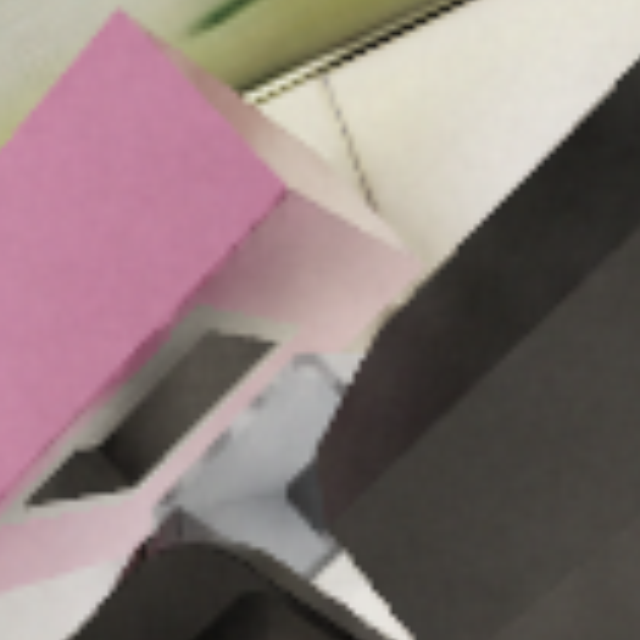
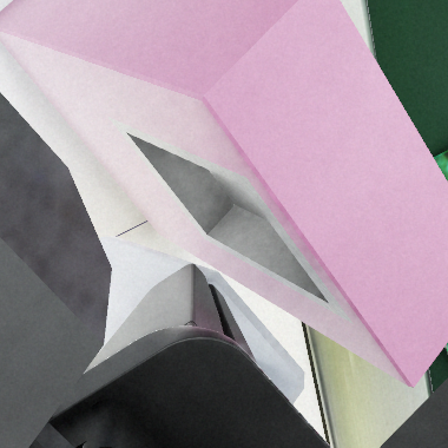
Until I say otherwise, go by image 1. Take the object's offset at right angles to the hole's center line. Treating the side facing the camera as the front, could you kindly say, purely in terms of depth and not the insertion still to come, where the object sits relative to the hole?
In front of it

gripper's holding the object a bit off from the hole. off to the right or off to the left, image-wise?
to the right

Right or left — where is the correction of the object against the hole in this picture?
Left

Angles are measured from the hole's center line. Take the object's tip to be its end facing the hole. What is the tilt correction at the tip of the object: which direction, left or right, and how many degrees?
Left, 2°

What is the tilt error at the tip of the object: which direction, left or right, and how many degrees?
Right, 2°

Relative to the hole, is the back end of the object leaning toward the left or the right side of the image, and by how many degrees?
Toward the left side, 2 degrees

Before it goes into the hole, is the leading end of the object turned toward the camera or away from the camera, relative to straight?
away
